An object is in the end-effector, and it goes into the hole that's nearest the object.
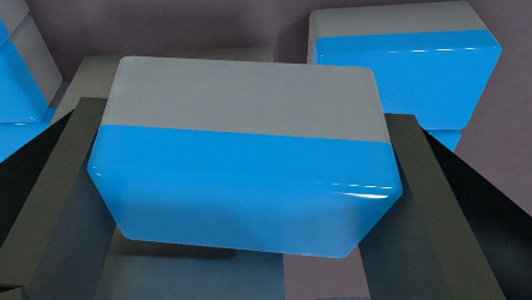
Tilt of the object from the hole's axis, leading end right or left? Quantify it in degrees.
4° left
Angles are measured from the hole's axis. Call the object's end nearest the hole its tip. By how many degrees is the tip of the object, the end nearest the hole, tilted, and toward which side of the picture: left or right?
4° to the left
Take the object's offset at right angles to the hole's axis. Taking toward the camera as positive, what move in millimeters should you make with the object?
-11 mm
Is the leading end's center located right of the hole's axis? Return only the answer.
Yes
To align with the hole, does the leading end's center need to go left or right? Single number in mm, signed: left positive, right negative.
24
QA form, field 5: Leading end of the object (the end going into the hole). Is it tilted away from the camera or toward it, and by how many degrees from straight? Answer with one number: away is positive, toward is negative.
10°
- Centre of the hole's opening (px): (142, 204)
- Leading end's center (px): (234, 195)
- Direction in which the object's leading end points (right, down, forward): [0.04, 0.64, 0.77]
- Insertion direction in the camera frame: [0.15, 0.74, 0.66]
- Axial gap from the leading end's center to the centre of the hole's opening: 7 mm
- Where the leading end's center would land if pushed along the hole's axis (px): (236, 210)
